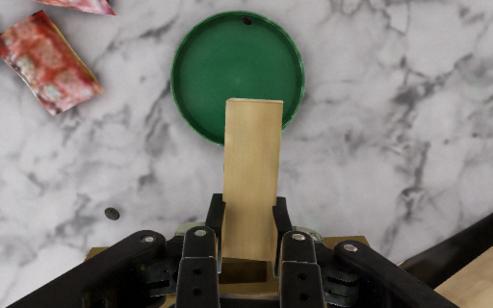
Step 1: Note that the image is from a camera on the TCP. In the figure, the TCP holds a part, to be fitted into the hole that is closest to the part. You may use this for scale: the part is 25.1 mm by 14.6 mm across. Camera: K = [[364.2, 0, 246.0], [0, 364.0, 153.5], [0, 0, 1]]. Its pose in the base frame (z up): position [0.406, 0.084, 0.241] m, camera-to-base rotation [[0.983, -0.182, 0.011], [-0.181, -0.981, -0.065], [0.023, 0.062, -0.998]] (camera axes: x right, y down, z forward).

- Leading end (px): (247, 252)
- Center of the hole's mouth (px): (241, 272)
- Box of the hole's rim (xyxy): [214, 260, 269, 284]
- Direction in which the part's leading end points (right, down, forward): [-0.05, 0.97, 0.22]
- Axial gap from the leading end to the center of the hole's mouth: 10.1 mm
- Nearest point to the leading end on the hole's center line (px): (240, 255)
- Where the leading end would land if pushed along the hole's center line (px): (248, 268)
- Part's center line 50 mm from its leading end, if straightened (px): (244, 160)

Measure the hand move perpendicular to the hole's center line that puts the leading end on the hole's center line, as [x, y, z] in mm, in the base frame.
[-3.5, -0.3, 2.3]

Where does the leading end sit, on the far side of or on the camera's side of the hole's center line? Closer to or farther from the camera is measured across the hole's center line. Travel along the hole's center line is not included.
Far side

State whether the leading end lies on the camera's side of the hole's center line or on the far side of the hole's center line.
Far side

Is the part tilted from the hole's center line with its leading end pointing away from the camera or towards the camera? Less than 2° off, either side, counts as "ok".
Towards

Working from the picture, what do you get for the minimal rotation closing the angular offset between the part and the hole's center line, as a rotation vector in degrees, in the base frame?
[9, -3, 5]

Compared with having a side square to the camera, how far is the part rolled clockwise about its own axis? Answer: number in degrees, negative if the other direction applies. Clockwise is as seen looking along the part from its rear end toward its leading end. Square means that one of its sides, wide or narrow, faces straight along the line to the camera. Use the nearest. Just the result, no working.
4

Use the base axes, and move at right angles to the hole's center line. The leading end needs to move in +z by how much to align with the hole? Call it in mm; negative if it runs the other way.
2.3

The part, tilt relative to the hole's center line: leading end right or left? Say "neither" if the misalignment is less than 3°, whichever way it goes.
Left

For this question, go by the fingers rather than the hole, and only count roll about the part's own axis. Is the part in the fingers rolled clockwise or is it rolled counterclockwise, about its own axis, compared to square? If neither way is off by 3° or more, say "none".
Clockwise

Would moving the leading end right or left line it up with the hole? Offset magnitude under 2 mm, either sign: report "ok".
Left

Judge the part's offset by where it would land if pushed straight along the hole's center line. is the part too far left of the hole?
no

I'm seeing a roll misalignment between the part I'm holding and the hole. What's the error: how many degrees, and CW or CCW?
8° CW

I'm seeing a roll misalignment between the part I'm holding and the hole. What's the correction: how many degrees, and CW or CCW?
8° CCW

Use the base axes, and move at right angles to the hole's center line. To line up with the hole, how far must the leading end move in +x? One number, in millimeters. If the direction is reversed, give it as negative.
-3.5
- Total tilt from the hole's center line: 10°
